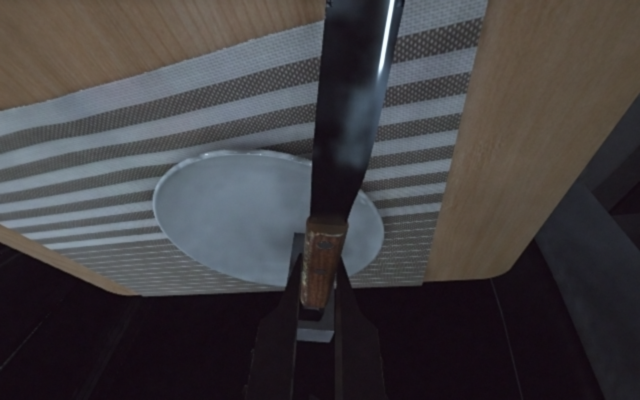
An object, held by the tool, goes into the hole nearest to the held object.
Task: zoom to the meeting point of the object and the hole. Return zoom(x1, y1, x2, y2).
zoom(250, 240, 350, 340)
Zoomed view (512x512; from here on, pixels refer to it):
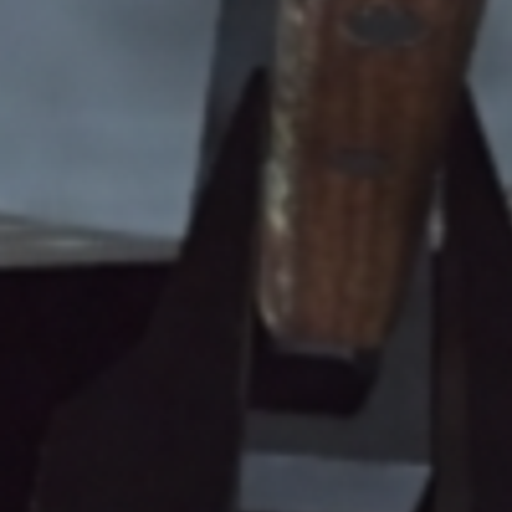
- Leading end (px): [331, 299]
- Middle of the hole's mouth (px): [299, 351]
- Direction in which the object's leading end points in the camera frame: [-0.07, 0.62, 0.78]
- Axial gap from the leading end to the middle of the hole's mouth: 23.3 mm
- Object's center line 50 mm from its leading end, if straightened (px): [359, 124]
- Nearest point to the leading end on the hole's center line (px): [306, 293]
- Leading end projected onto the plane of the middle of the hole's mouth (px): [322, 356]
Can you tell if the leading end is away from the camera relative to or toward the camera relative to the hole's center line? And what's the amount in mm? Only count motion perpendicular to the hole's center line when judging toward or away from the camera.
Toward, 0.3 mm
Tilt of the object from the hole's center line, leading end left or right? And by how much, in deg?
0 degrees
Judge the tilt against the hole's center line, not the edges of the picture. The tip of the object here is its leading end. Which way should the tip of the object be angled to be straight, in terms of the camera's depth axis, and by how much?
Toward the camera, 5°
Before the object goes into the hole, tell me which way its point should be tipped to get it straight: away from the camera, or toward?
Toward
